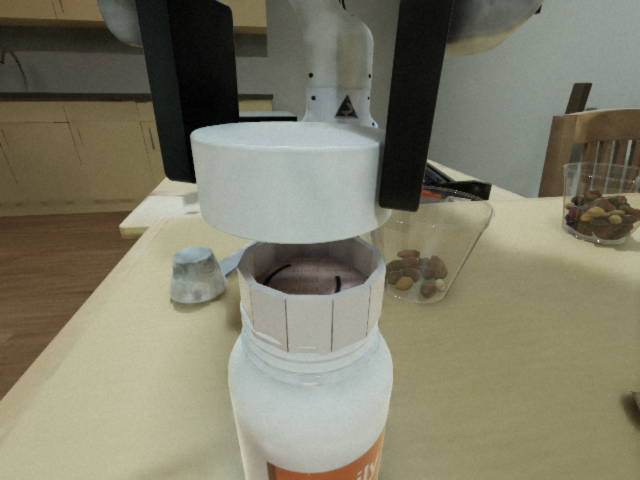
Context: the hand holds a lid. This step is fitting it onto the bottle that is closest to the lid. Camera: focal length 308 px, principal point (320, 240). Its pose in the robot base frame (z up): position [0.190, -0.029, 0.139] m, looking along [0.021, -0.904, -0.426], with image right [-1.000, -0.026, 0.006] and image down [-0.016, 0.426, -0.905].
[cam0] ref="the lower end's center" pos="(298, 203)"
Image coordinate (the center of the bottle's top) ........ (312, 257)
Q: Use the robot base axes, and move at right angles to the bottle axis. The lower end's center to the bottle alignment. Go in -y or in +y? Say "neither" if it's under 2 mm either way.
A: neither

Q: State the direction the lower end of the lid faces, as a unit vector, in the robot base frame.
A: [0.02, -0.01, -1.00]

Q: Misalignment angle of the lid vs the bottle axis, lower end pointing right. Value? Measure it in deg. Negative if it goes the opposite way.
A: -1

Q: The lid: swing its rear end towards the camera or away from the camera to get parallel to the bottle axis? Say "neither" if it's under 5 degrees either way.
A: neither

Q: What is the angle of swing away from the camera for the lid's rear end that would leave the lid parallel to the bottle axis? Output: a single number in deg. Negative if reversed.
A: 1

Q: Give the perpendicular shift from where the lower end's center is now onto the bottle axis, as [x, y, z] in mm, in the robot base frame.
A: [-3.4, -0.5, 0.0]

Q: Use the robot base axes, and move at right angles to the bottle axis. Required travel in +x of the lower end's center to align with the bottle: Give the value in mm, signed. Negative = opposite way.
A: -3.4

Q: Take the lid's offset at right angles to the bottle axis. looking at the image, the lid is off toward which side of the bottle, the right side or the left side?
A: the left side

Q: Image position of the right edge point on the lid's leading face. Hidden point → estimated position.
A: (388, 204)

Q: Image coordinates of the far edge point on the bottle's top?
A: (310, 228)

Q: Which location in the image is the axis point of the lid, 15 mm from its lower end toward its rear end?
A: (297, 139)

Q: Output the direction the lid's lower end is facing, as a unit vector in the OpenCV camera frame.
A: [-0.02, 0.90, 0.43]

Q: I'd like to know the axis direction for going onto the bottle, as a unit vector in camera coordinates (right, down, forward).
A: [-0.01, 0.90, 0.43]

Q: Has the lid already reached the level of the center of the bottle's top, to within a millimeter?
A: no

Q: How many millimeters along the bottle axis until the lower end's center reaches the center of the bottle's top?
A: 14.9 mm

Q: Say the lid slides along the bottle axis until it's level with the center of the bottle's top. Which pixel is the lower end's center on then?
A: (299, 258)

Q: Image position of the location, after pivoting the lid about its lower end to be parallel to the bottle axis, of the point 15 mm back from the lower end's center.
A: (296, 139)

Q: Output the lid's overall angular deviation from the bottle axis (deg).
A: 1 degree
